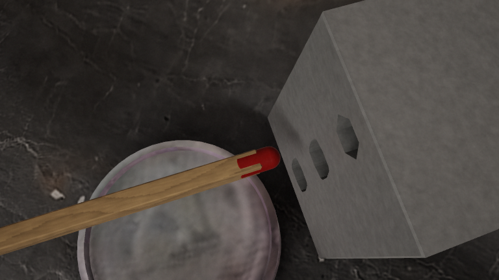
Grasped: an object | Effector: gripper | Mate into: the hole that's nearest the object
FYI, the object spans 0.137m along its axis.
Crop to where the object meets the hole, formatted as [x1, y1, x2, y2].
[160, 10, 370, 220]
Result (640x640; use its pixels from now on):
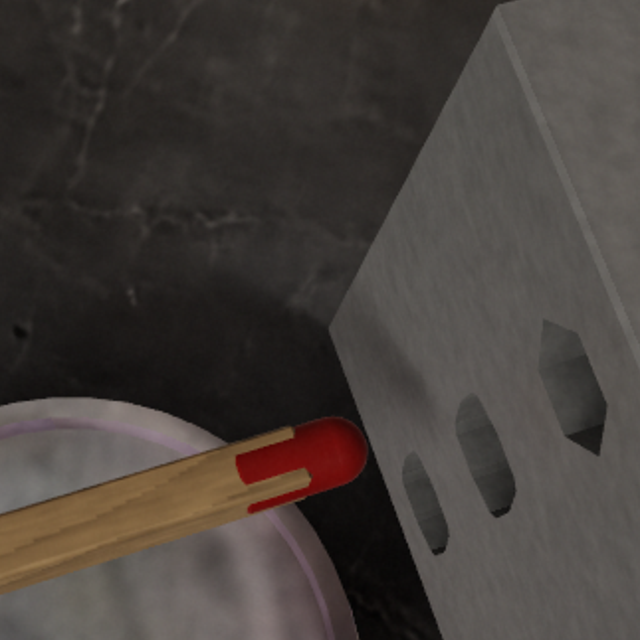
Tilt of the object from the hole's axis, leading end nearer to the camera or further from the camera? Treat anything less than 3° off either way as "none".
none
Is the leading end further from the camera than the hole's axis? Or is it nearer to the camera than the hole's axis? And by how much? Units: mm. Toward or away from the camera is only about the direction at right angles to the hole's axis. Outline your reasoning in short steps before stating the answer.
Leading end at [365, 441], hole at [484, 456]
Gap along the axis ≈ 10.6 mm
Pushed straight in, it lands at [460, 410]
Its miss has a component of 8.4 px further from the camera
Scale that way ≈ 3.05 px/mm
Offset = 8.4 / 3.05 = 2.8 mm
Final answer: Further, 2.8 mm
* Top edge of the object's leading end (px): [356, 414]
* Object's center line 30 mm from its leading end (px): [82, 529]
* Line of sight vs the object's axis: 77°
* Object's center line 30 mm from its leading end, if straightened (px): [83, 532]
